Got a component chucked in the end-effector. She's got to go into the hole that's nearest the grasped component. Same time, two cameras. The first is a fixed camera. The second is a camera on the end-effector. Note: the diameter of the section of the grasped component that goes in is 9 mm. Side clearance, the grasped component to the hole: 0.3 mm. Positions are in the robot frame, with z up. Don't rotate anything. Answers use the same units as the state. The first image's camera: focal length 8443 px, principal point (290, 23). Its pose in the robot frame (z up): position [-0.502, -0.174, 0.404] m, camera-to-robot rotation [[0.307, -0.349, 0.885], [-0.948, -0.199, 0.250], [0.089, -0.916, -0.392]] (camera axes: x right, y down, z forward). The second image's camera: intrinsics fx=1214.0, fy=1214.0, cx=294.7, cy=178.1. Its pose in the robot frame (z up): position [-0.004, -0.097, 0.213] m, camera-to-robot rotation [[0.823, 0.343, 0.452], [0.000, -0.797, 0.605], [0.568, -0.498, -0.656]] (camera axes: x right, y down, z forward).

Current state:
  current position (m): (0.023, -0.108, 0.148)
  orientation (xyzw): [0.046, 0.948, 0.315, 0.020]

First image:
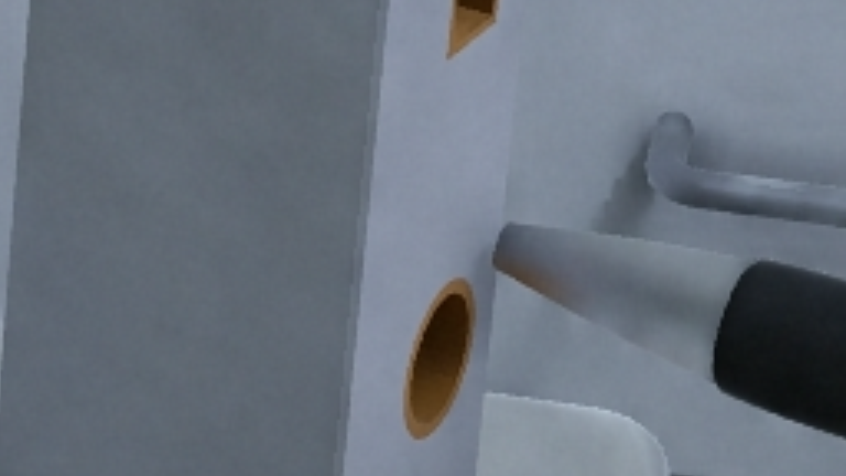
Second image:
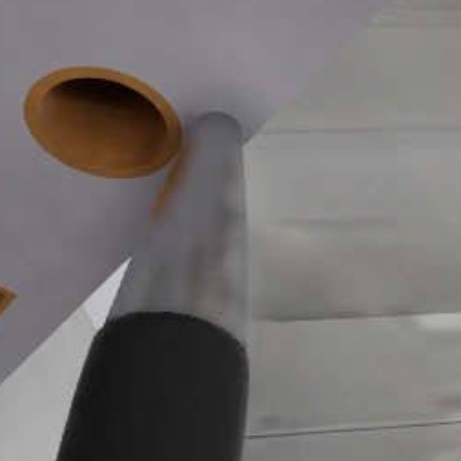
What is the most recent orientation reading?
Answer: [0.046, 0.948, 0.315, 0.020]
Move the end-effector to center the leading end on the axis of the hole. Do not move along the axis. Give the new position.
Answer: (0.017, -0.107, 0.141)
